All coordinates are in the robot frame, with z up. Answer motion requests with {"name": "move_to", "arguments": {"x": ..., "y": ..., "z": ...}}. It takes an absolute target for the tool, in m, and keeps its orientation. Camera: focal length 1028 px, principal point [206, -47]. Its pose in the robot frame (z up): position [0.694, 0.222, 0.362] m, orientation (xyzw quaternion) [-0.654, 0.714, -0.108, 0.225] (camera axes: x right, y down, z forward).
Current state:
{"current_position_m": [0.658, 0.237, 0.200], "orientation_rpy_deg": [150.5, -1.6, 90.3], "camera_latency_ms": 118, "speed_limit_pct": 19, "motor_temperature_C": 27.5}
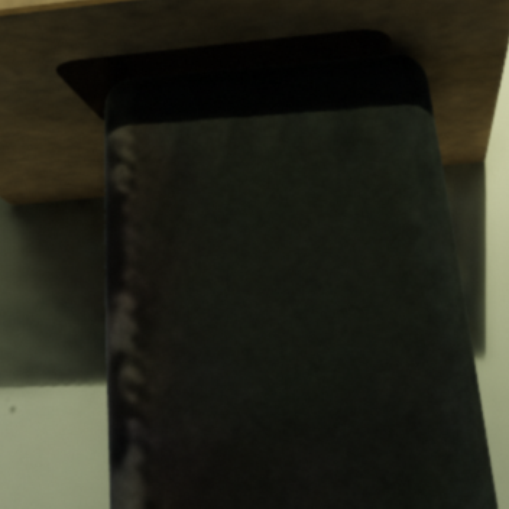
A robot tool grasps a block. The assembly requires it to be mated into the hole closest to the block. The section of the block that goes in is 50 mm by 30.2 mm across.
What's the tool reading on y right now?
0.237
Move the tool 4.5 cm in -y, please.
{"name": "move_to", "arguments": {"x": 0.658, "y": 0.192, "z": 0.200}}
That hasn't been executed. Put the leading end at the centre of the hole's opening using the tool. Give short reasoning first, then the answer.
Now at [0.658, 0.237, 0.200]
Move by [0.000, 0.005, 0.005]
x: 0.658 + 0.000 = 0.658
y: 0.237 + 0.005 = 0.242
z: 0.200 + 0.005 = 0.205
Answer: {"name": "move_to", "arguments": {"x": 0.658, "y": 0.242, "z": 0.205}}
